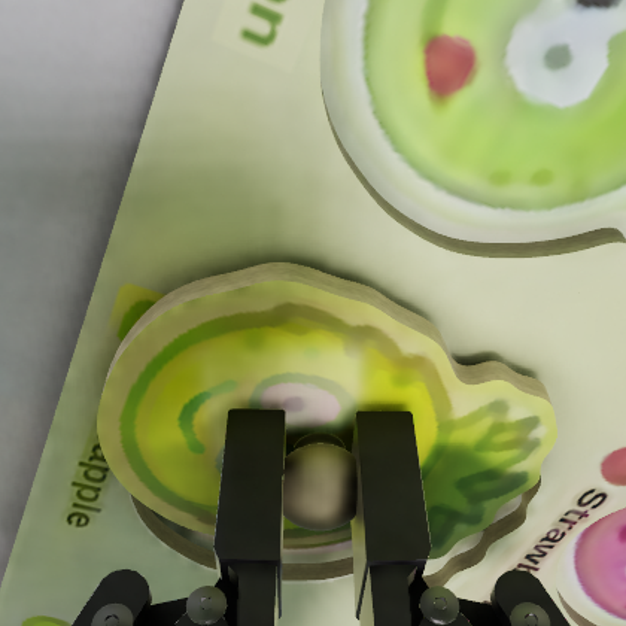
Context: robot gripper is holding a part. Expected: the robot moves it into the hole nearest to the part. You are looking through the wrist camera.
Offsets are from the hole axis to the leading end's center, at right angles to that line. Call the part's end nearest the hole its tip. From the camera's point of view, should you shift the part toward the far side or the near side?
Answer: The far side
